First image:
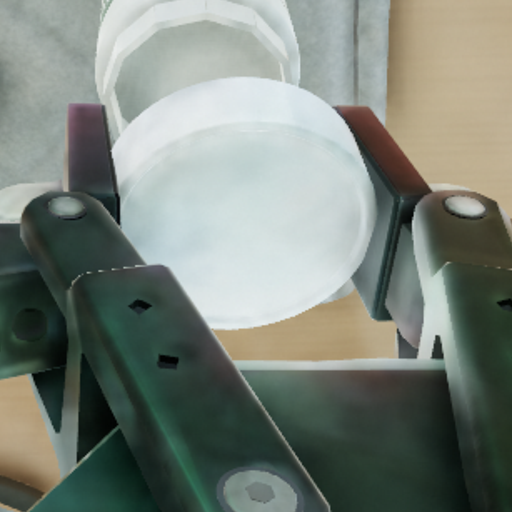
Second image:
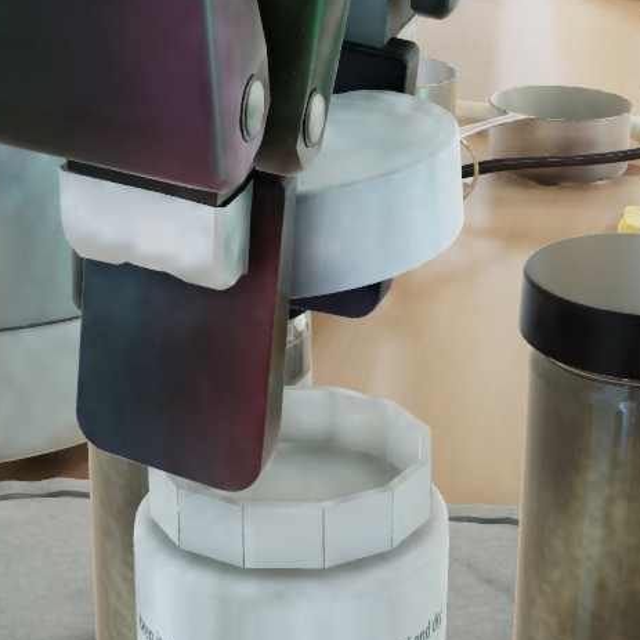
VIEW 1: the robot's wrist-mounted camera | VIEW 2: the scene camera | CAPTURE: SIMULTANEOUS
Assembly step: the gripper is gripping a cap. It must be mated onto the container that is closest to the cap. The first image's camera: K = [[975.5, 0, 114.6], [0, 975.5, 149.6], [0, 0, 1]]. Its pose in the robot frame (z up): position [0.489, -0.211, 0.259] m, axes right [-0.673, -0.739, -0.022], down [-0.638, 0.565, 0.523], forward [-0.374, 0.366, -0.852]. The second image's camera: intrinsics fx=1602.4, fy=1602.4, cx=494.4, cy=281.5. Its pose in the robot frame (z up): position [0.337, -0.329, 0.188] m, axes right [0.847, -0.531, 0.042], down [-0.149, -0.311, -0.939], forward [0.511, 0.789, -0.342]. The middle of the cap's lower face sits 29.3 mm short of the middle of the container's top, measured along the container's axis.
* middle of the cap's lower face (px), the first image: (230, 186)
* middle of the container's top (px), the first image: (199, 101)
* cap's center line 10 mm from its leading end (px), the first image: (239, 226)
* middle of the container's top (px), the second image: (293, 441)
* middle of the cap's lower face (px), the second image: (288, 231)
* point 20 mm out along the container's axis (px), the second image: (293, 293)
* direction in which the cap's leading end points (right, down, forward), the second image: [0.04, 0.92, 0.39]
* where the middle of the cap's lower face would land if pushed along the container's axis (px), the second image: (289, 454)
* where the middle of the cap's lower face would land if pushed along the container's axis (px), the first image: (218, 99)
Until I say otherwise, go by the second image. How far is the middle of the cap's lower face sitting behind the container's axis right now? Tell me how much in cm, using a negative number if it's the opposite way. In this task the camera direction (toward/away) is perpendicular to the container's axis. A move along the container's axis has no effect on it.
-0.4
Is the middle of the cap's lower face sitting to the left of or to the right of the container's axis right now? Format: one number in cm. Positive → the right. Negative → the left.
0.0
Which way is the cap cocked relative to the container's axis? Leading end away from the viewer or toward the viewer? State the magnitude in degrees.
away, 2.5°
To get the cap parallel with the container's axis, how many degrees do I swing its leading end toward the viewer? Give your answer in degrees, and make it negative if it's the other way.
2.5
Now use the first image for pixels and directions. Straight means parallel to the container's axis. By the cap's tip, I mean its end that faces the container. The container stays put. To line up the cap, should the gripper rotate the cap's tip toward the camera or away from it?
Rotate the tip 4.9° away from the camera.
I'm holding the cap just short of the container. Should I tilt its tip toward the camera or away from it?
Away from the camera.
